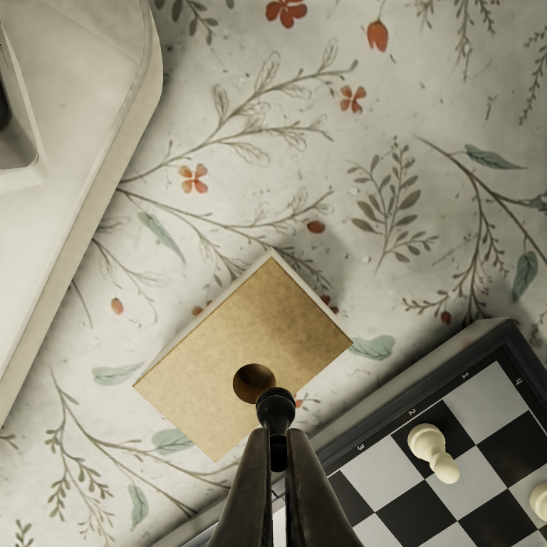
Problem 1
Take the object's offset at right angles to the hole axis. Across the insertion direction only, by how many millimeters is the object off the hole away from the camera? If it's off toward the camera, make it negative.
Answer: -5.4 mm
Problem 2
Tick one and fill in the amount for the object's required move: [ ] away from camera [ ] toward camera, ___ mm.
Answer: Away from camera, 5.4 mm
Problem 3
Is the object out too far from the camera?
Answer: No
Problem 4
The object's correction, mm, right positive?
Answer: -7.4 mm
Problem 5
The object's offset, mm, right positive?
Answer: 7.4 mm
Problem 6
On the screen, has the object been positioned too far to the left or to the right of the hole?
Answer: It has been positioned too far to the right.
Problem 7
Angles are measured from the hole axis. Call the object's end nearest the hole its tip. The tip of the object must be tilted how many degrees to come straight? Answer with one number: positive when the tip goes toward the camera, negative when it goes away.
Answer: -10°
